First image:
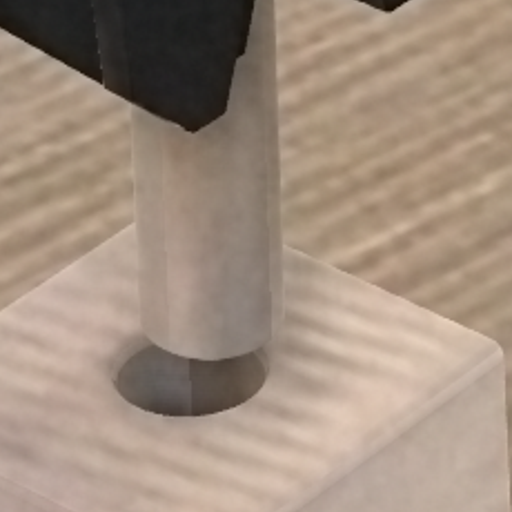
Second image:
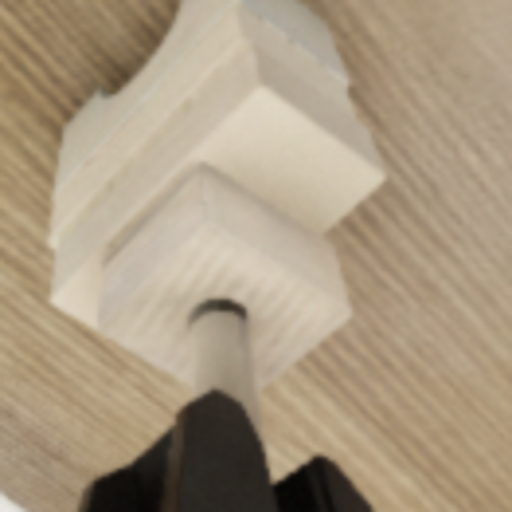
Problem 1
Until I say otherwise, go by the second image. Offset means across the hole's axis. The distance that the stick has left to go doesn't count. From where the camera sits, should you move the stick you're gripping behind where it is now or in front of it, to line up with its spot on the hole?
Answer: Behind
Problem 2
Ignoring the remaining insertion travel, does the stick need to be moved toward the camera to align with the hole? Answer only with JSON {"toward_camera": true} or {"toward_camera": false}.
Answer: {"toward_camera": false}
